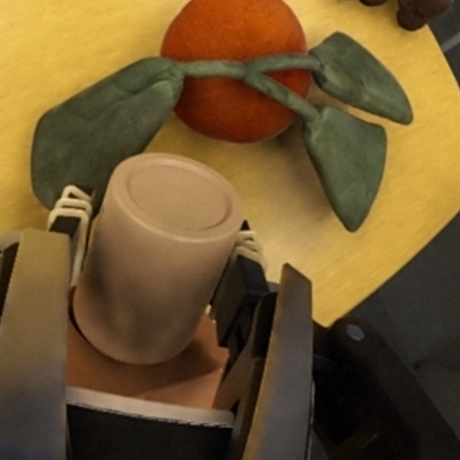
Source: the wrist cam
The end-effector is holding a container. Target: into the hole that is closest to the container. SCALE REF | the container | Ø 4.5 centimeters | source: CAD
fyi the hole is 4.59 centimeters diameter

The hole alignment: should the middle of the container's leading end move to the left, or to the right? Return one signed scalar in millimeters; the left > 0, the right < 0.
3.1
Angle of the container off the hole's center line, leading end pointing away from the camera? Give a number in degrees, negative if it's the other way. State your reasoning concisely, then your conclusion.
Leading end at (136, 307)
50 mm back along its center line: (176, 201)
If it were straight, that would be at (177, 185)
The difference has a component of 12.9 px nearer to the camera
At about 1.6 px/mm, that's 12.9 / 1.6 = 8.1 mm
Its tail end leans asin(8.1 / 50) = 9° that way, so its leading end points further from the camera
=> 9
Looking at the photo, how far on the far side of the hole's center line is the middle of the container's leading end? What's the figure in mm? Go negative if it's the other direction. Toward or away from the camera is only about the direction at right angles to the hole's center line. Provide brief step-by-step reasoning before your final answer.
Leading end at (136, 307), hole at (127, 309)
Gap along the axis ≈ 7.5 mm
Pushed straight in, it lands at (132, 321)
Its miss has a component of 9.6 px nearer to the camera
Scale that way ≈ 1.89 px/mm
Offset = 9.6 / 1.89 = 5.1 mm
=> -5.1
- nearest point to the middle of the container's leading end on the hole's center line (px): (131, 296)
